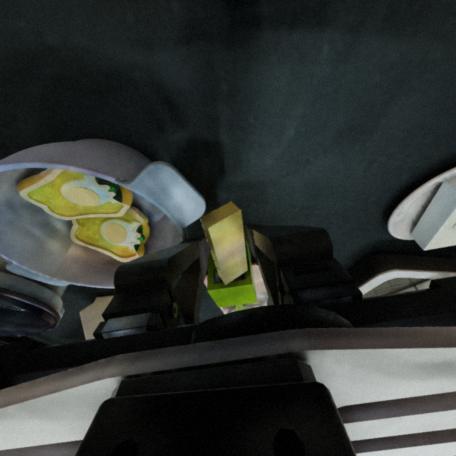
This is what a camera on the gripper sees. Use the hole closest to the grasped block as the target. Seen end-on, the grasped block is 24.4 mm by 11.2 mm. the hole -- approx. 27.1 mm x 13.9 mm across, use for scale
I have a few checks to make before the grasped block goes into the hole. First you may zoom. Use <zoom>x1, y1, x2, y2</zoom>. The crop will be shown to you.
<zoom>180, 190, 300, 310</zoom>
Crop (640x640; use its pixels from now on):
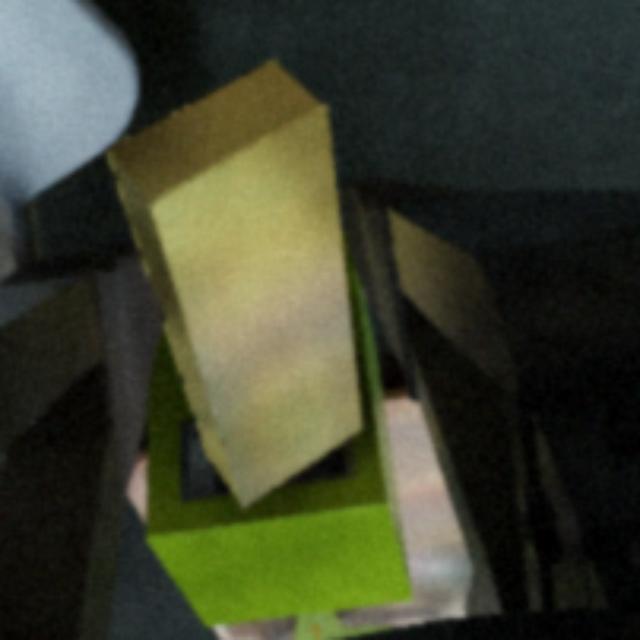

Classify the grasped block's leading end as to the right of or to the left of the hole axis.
right

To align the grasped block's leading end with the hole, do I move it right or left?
left

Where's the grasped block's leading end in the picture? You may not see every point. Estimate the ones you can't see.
(286, 446)

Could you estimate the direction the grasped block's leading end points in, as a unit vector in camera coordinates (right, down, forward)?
[0.13, 0.66, 0.74]

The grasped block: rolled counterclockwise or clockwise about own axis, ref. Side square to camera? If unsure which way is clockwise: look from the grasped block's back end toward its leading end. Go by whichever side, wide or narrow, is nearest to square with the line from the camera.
counterclockwise

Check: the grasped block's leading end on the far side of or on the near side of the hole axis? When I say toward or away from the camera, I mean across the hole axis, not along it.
near side

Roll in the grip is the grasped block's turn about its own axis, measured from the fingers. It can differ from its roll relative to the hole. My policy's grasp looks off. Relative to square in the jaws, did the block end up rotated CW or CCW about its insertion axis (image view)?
CCW

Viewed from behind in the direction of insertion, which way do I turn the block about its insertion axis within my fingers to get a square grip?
Clockwise

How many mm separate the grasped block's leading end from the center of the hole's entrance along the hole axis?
3.4 mm

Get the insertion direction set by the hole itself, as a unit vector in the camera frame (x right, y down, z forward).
[0.20, 0.63, 0.75]

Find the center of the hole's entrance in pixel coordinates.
(265, 448)

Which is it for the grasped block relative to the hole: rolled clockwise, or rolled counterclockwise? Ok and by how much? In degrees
30 degrees counterclockwise

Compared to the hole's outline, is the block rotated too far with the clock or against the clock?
against

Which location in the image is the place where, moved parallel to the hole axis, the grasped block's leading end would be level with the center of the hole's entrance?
(289, 455)
